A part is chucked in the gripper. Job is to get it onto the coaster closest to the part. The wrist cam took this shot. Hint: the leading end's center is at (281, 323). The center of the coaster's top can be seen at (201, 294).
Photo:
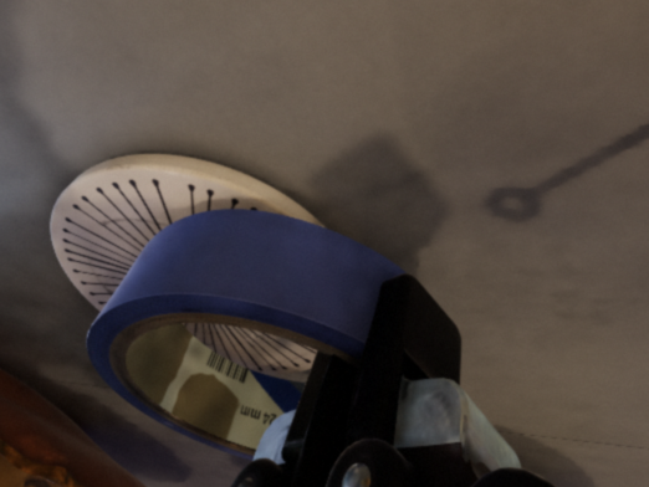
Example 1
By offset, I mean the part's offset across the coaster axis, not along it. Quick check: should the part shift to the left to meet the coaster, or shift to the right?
It should shift to the left.

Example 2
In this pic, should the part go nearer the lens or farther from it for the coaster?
Farther

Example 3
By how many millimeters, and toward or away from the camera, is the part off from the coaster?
9.7 mm toward the camera.

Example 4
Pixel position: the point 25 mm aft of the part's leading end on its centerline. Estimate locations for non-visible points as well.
(257, 408)

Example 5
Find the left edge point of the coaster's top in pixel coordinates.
(48, 238)

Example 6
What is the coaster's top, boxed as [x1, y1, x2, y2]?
[48, 168, 359, 376]

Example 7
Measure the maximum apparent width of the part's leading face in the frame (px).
316 px

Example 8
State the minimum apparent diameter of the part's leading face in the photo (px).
170 px

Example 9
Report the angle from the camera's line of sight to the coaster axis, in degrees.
60°

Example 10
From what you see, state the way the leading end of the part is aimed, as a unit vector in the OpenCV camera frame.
[0.20, -0.62, 0.76]

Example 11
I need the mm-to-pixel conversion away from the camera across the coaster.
1.6

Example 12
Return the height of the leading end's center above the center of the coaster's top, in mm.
5.6 mm

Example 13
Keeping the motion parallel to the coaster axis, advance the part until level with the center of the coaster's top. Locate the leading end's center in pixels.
(286, 308)
